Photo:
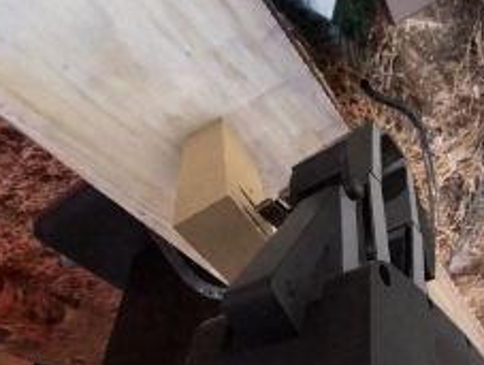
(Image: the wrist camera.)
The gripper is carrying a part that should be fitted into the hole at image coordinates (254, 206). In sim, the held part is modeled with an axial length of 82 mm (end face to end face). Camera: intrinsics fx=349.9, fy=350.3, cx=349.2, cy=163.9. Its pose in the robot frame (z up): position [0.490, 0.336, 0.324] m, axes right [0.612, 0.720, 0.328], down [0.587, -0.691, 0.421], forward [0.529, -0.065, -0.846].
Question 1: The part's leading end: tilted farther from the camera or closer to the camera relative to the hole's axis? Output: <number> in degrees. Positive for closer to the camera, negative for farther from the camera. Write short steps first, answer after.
If it were straight, the part would be seen about 79° from end-on
It's seen about 58° from end-on
Its rear end leans 79 - 58 = 21° closer to the camera, so its leading end points farther from the camera
Answer: -21
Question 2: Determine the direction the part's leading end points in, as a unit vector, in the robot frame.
[-0.06, -0.95, -0.30]
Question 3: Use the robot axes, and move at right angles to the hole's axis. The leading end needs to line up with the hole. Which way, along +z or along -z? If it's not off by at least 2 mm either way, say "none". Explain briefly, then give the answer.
Move down in the image ≈ -11.6 mm, along [0.82, -0.24, 0.53]
Move farther from the camera ≈ 0.8 mm, along [0.51, -0.15, -0.85]
z: -11.6 × 0.53 + 0.8 × -0.85 = -6.8 mm
Answer: -z
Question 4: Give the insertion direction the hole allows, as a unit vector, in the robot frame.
[-0.28, -0.96, 0.00]
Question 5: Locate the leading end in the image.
(270, 222)
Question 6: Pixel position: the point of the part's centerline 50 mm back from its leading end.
(345, 178)
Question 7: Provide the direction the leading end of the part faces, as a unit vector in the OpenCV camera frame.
[-0.82, 0.49, 0.29]
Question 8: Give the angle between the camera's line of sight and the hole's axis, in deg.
78 degrees
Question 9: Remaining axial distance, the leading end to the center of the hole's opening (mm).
3.5 mm
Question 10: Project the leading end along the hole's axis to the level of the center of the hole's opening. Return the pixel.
(265, 225)
